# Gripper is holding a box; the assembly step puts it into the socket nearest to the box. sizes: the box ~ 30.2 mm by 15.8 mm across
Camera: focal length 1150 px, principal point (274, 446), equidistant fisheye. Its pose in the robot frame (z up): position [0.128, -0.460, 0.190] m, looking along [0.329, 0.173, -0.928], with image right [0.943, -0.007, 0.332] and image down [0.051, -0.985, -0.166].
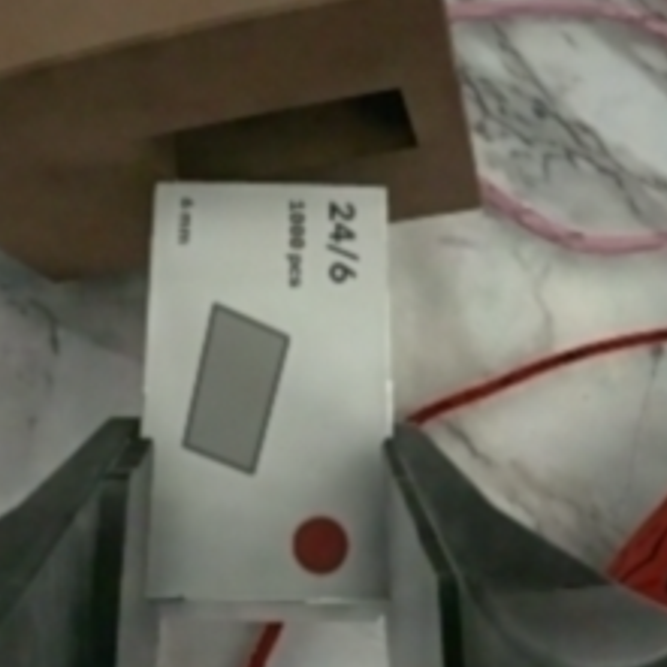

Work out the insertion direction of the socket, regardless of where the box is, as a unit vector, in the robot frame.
[-0.11, 0.99, 0.00]
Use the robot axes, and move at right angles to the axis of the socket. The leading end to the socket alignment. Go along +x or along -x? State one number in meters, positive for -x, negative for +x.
0.0018
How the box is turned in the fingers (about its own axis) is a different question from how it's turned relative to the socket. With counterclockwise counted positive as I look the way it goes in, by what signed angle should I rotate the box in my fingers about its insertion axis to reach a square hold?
2°
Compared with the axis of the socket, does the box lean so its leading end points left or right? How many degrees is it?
Right, 7°
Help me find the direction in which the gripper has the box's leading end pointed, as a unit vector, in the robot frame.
[0.06, 0.99, -0.11]
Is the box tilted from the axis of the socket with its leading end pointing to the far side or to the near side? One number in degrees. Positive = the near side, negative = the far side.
-9
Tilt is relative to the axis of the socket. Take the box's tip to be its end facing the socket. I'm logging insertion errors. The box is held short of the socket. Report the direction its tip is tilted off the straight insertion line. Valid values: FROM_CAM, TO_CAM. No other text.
FROM_CAM
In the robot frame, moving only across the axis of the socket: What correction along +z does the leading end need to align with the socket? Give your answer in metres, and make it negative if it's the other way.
0.0104
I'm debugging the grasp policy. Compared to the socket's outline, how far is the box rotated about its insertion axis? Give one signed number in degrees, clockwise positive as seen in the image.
15°
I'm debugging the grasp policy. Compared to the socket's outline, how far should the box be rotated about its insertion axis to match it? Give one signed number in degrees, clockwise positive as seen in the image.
-15°
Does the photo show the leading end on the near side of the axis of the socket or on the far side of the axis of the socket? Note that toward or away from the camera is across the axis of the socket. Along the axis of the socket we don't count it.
Far side
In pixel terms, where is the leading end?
(270, 211)
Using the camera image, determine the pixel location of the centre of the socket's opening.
(279, 142)
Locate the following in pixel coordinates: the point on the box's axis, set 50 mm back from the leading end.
(263, 574)
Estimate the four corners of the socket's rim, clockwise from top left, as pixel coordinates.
(127, 141), (400, 87), (419, 147), (176, 191)
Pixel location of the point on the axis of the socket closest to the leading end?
(284, 182)
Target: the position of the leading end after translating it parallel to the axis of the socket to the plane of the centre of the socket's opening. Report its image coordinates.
(265, 173)
